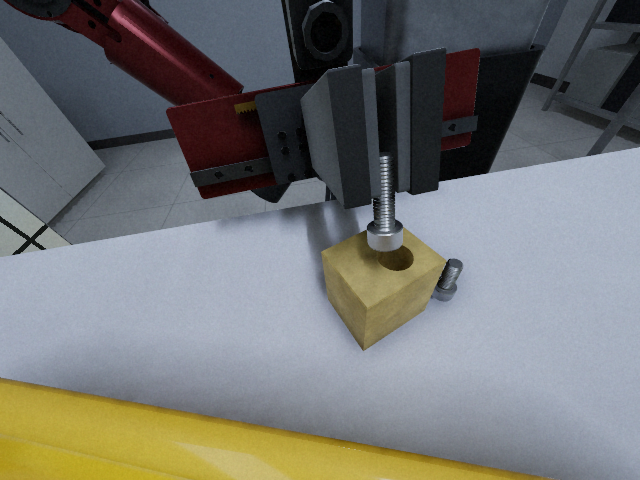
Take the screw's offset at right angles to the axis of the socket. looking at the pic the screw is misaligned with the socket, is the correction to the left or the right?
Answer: to the right
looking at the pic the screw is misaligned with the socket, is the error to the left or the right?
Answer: to the left
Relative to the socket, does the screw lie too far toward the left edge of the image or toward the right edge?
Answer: It lies too far toward the left edge.
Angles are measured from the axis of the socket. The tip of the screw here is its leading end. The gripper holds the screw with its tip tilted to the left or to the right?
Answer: The tip is tilted to the right.
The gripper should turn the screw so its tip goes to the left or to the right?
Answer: So the tip goes to the left.
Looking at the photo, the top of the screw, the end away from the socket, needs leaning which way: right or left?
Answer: right
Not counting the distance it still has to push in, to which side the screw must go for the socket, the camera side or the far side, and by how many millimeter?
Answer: To the far side, 3.9 mm.
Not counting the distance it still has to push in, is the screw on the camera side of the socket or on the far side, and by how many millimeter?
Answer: On the camera side, 3.9 mm.
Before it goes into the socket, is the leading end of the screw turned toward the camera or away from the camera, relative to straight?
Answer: toward
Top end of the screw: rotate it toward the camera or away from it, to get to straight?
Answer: Toward
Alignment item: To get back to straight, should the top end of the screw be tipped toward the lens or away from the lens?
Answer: The top end should be tipped 12.1° toward the lens.
